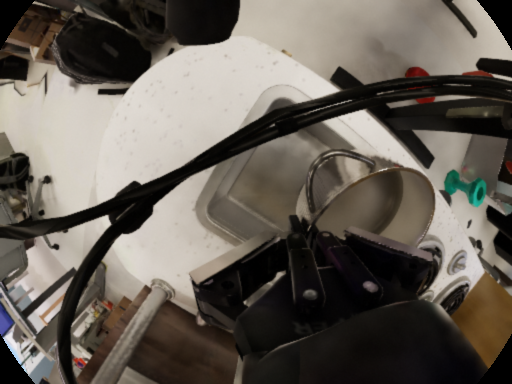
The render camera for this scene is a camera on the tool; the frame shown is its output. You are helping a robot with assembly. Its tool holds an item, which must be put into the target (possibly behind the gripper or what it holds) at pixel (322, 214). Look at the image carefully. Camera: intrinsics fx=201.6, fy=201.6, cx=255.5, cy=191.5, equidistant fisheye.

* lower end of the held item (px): [349, 200]
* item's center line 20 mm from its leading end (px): [357, 211]
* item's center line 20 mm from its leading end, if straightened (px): [356, 207]
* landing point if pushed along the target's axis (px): [344, 196]
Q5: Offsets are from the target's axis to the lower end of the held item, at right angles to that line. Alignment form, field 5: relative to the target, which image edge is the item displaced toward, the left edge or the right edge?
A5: Right edge
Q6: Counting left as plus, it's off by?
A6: -23.8 mm
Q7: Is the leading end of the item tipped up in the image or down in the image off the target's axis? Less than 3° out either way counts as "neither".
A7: up
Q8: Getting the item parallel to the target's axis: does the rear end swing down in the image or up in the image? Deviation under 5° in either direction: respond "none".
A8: up
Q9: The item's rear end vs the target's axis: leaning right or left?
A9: right
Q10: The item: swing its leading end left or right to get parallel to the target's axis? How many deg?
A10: 6° right
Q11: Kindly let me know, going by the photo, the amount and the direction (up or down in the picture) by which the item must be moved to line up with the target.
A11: Down, 22.0 mm
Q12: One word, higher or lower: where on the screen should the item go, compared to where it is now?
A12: lower
